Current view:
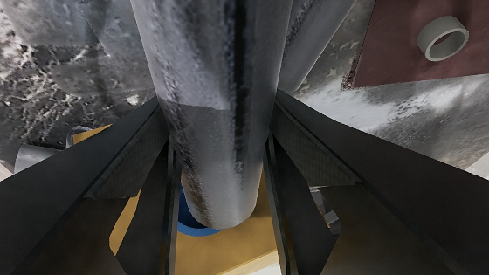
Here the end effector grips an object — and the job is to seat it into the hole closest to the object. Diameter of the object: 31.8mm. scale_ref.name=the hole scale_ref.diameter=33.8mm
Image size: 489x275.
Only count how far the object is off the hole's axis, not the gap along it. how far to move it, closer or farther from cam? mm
farther, 8.3 mm

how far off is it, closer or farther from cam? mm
closer, 8.3 mm

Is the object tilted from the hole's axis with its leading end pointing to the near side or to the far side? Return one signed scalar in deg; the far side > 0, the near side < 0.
0

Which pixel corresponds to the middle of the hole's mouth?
[201, 196]

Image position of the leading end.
[221, 195]

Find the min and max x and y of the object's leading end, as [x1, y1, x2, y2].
[186, 166, 256, 229]

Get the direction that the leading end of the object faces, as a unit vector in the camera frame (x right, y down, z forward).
[-0.02, 0.56, 0.83]

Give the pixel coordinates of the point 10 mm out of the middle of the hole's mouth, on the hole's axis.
[199, 187]

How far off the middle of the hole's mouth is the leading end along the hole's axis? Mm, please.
14.0 mm

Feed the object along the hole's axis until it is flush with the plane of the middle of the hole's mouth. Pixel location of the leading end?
[222, 208]
